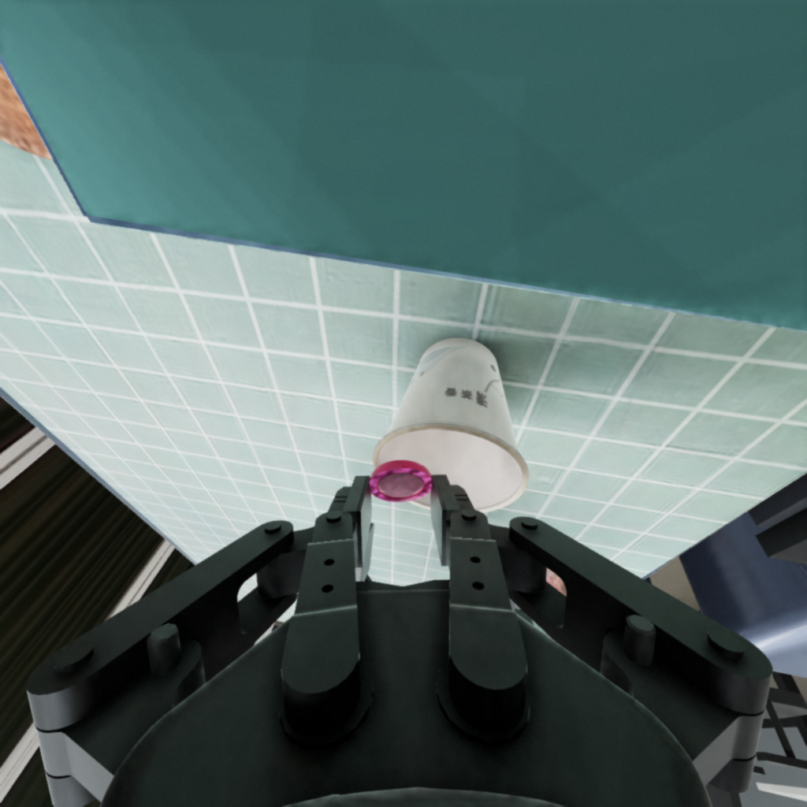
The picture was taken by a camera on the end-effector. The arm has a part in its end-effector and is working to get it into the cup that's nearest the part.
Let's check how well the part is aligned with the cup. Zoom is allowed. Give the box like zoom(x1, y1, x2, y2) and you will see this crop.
zoom(100, 260, 500, 660)
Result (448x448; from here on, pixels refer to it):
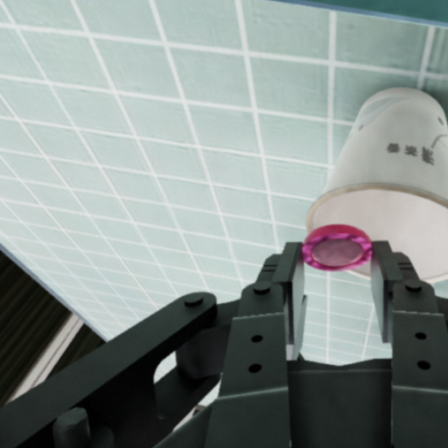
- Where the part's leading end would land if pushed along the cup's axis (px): (339, 230)
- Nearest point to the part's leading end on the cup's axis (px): (388, 253)
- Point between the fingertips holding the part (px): (337, 270)
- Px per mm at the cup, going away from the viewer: 1.3
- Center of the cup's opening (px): (389, 241)
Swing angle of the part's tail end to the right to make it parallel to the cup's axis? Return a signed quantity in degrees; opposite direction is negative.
-11
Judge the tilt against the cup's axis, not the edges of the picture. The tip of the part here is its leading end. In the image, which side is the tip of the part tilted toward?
Left
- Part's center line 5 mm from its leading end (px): (337, 251)
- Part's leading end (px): (337, 241)
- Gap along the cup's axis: 5 mm
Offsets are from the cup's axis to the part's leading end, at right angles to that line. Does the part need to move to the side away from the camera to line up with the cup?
Yes
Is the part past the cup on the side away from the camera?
No
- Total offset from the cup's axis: 22 mm
